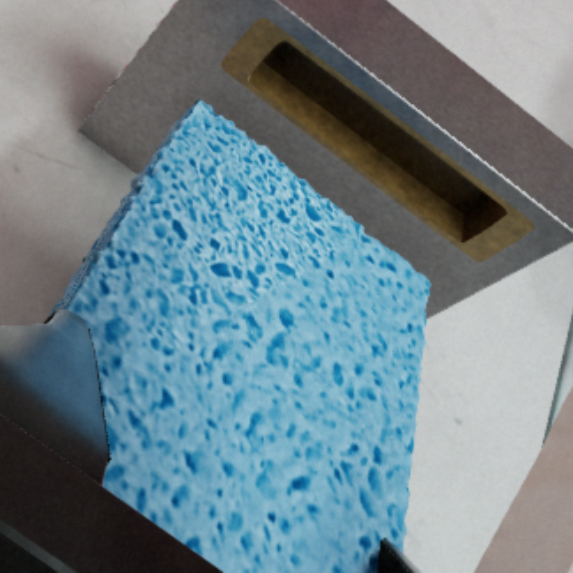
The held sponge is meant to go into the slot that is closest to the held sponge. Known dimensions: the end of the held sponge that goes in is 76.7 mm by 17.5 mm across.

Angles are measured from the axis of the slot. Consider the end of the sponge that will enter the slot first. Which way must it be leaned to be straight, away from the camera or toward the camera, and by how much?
Toward the camera, 5.6°
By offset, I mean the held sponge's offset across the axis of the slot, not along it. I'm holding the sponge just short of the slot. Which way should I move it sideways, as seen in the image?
Right.
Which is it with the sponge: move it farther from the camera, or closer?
Move it closer to the camera, 6.5 mm.
